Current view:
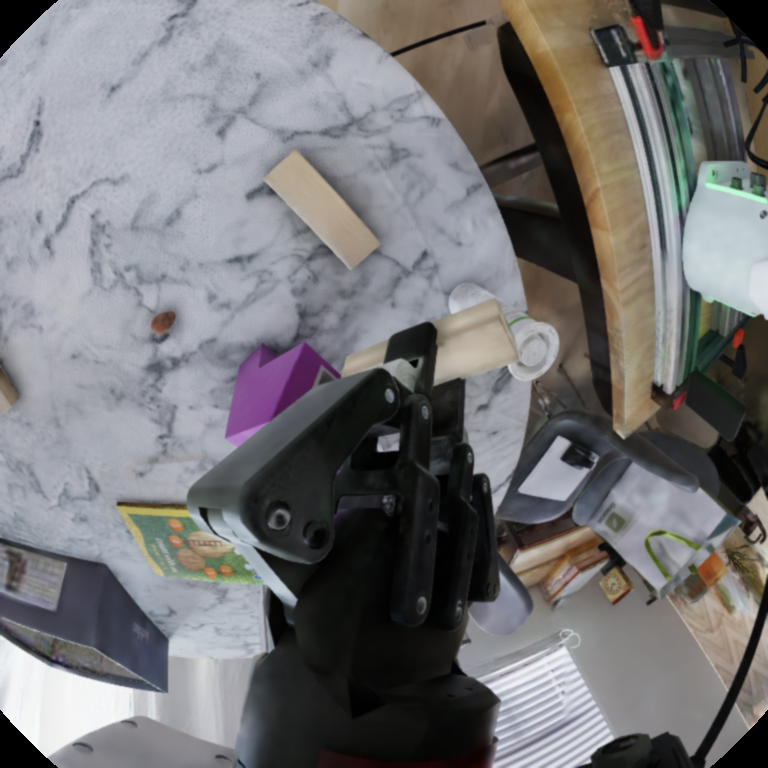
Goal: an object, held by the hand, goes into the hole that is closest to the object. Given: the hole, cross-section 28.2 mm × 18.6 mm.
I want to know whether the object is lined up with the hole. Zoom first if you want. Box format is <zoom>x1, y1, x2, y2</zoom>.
<zoom>250, 240, 540, 530</zoom>
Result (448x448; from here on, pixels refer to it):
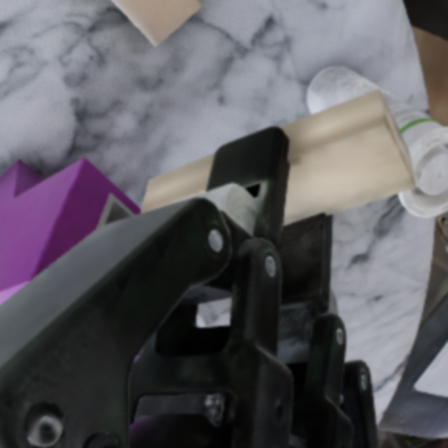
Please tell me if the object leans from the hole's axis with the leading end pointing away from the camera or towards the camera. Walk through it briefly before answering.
If it were straight, the object would be seen about 53° from end-on
It's seen about 57° from end-on
Its back end leans 57 - 53 = 4° away from the camera, so its leading end points towards the camera
=> Towards
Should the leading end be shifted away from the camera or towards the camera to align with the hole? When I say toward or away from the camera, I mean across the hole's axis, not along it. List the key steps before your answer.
Leading end at [167, 219], hole at [135, 247]
Gap along the axis ≈ 15.3 mm
Pushed straight in, it lands at [133, 233]
Its miss has a component of 3.1 px away from the camera
Scale that way ≈ 2.0 px/mm
Offset = 3.1 / 2.0 = 1.6 mm
=> Towards
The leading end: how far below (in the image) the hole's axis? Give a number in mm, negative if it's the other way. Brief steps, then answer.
Leading end at [167, 219], hole at [135, 247]
Gap along the axis ≈ 15.3 mm
Pushed straight in, it lands at [133, 233]
Its miss has a component of 14.0 px up in the image
Scale that way ≈ 3.03 px/mm
Offset = 14.0 / 3.03 = 4.6 mm
=> -4.6
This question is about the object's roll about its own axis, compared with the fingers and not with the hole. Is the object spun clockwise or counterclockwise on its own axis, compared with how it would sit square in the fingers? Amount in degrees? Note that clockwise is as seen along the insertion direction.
Clockwise, 1°
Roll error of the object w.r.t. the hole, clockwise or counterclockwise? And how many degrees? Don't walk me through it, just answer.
Counterclockwise, 2°
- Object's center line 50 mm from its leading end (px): [313, 168]
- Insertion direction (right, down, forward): [-0.78, 0.29, 0.55]
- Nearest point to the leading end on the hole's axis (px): [170, 234]
